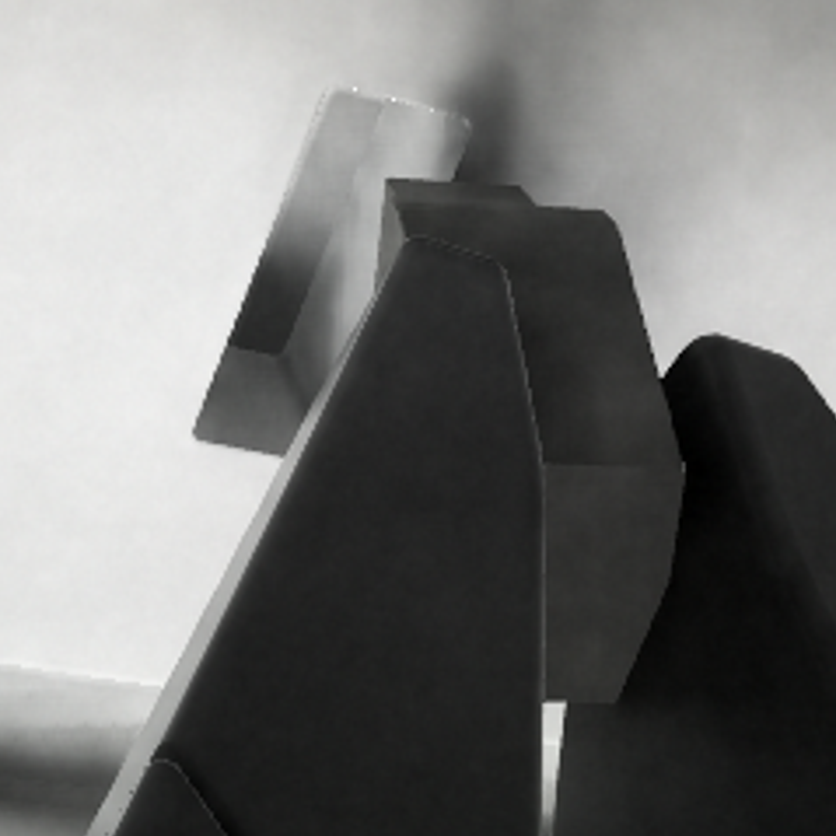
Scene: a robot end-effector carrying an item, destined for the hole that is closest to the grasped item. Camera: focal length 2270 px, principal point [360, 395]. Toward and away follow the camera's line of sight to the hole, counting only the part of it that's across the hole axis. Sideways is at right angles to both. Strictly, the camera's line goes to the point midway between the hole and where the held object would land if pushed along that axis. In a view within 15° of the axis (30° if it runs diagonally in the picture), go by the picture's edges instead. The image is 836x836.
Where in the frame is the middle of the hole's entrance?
[329, 285]
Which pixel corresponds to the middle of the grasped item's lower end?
[432, 368]
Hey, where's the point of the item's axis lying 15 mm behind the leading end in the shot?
[495, 480]
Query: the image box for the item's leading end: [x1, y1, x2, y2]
[347, 177, 521, 547]
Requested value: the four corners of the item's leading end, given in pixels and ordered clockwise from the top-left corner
[385, 177], [521, 185], [477, 547], [347, 542]
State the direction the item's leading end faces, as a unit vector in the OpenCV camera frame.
[-0.14, -0.33, 0.93]
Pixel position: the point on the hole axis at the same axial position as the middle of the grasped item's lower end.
[345, 315]
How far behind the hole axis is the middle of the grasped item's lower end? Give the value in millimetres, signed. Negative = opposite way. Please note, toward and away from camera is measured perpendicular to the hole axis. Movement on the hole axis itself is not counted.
5.0
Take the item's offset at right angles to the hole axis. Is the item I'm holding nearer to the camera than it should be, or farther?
It's farther than it should be.
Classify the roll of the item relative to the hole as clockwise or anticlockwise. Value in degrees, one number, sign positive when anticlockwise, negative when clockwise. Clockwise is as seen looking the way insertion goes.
13
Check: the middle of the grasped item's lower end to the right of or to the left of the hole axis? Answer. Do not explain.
right
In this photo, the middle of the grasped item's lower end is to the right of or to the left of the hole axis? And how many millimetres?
2.5 mm right
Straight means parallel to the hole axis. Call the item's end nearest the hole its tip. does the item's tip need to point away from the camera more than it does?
no
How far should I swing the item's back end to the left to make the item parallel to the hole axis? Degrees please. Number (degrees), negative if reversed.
0
